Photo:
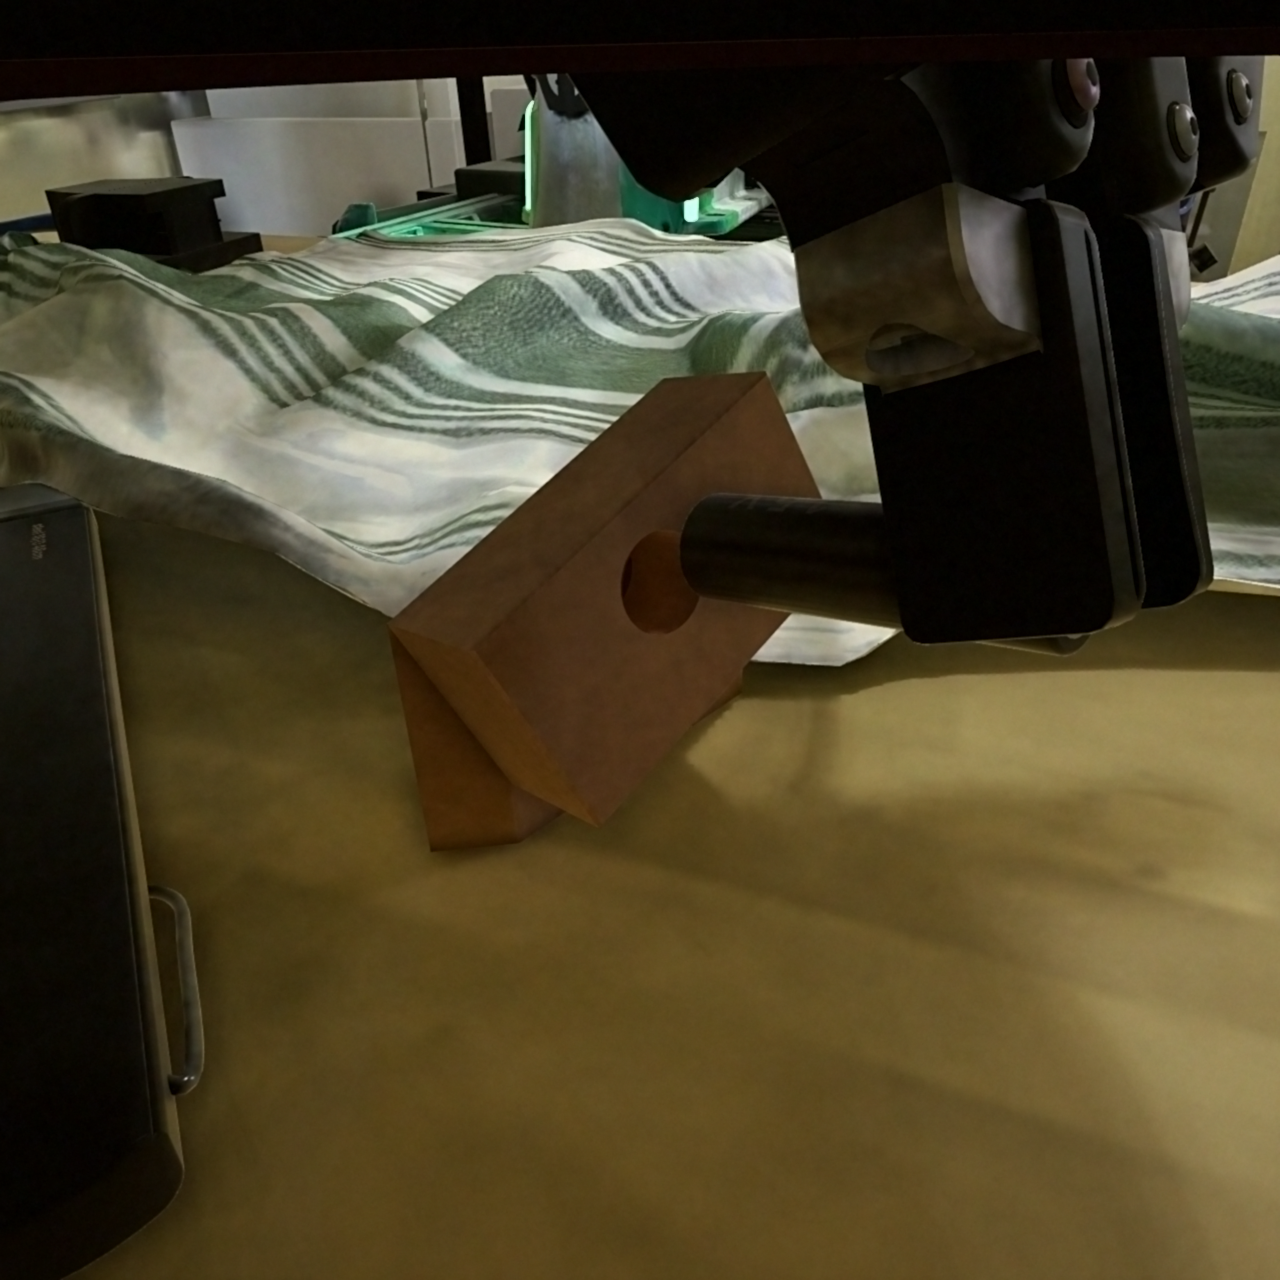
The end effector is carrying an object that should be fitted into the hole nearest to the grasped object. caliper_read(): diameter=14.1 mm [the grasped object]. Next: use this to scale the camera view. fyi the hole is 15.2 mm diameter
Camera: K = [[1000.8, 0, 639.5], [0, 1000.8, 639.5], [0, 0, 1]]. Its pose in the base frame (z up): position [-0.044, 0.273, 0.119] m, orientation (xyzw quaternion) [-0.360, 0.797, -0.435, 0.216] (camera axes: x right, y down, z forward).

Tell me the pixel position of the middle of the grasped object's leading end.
(706, 545)
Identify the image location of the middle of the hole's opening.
(662, 582)
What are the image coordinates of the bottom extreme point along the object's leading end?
(698, 595)
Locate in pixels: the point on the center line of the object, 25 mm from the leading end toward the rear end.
(864, 563)
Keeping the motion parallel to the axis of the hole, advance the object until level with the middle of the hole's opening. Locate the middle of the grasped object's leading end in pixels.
(659, 539)
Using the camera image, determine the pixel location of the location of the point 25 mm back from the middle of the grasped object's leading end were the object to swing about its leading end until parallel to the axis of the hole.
(850, 563)
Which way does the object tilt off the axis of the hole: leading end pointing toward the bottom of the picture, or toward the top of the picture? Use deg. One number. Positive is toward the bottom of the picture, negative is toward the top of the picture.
1
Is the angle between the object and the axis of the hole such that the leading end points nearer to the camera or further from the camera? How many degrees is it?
Nearer, 6°
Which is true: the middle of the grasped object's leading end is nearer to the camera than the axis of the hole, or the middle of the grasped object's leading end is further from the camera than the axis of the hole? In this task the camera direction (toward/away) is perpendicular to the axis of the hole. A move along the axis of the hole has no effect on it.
Nearer
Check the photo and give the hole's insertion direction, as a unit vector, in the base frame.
[0.97, 0.00, -0.25]
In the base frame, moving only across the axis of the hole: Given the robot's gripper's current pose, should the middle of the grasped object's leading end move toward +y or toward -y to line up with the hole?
+y
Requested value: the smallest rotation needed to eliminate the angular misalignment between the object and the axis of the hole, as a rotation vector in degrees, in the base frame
[-1, 2, -5]
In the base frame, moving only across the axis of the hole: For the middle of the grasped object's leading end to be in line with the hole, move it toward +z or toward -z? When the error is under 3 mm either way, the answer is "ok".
-z
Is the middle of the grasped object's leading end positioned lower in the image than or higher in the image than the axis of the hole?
Higher
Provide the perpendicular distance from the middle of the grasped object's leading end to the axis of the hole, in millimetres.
6.3 mm
